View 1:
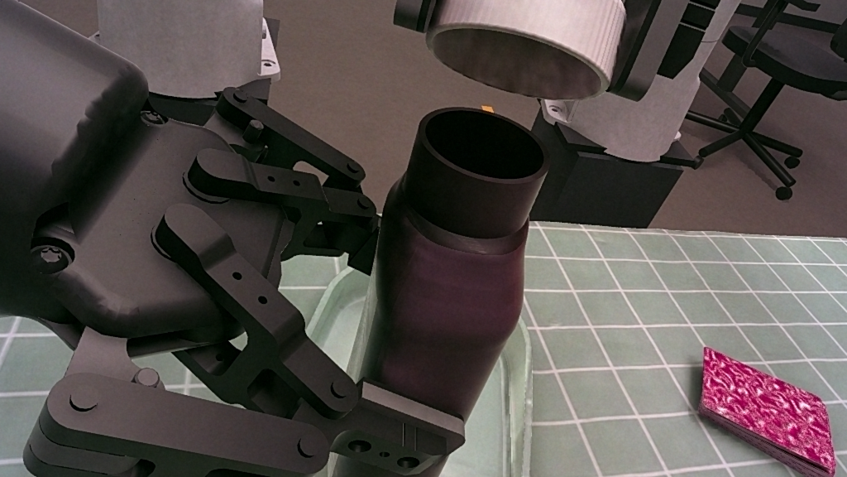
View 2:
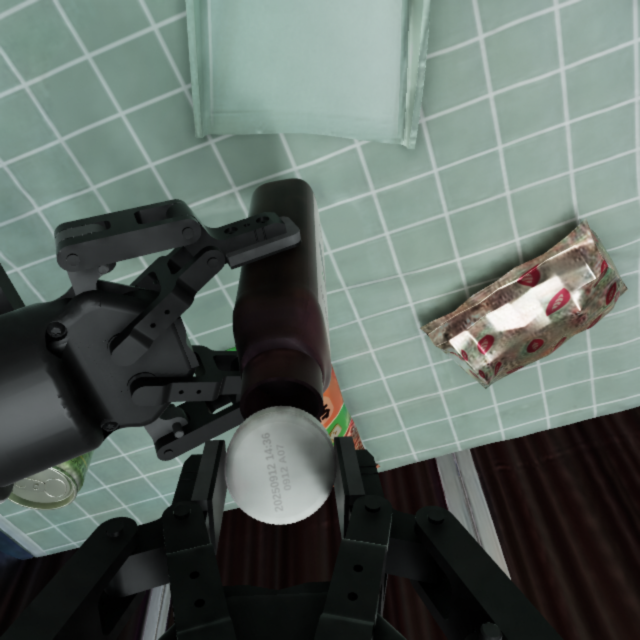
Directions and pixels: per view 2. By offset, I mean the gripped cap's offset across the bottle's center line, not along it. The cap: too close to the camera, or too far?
Too far
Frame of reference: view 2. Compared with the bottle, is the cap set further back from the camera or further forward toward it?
Further back
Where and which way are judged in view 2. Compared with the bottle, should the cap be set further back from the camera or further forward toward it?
Further forward
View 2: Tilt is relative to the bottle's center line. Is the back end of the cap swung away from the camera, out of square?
No
